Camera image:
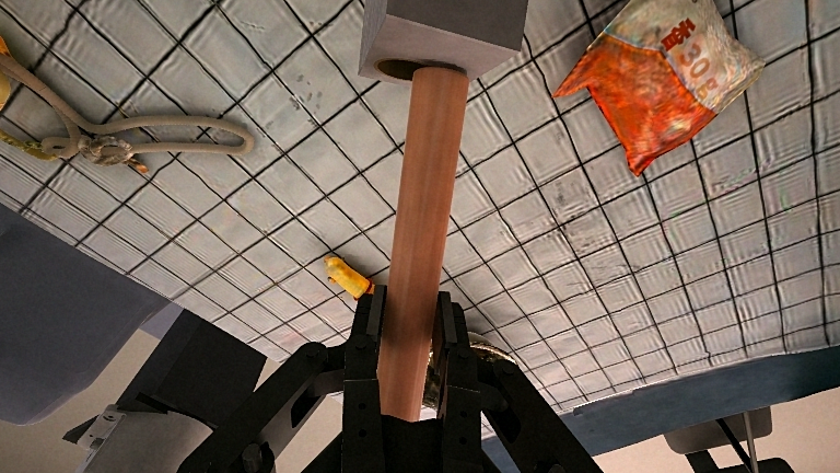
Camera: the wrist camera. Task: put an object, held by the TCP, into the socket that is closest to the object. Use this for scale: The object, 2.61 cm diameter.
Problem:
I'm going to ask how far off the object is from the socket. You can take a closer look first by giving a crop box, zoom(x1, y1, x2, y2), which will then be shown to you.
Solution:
zoom(340, 10, 600, 270)
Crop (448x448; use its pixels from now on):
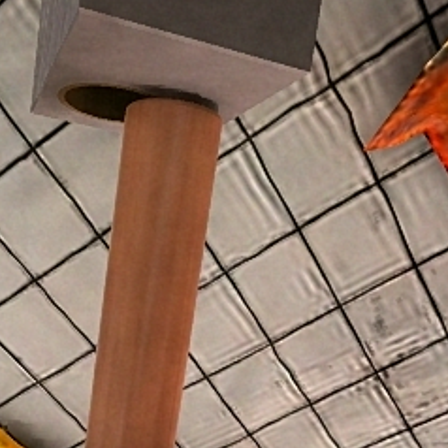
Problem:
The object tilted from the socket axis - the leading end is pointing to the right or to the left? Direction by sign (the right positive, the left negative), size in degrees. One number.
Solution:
0
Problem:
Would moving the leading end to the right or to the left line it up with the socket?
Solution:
Left
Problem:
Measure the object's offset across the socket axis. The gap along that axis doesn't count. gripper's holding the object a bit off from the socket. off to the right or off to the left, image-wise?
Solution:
to the right
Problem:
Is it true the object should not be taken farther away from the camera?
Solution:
No
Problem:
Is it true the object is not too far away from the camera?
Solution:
Yes
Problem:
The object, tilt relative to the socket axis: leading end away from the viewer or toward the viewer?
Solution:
Toward
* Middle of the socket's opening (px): [113, 105]
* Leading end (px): [174, 112]
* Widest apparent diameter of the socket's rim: 100 px
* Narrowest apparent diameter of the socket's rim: 33 px
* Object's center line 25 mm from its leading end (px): [161, 208]
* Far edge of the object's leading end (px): [171, 124]
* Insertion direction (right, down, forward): [0.13, -0.98, -0.12]
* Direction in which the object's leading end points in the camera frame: [0.13, -0.98, -0.17]
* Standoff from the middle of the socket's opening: 1.5 mm
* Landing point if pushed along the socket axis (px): [175, 106]
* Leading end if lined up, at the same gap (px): [113, 110]
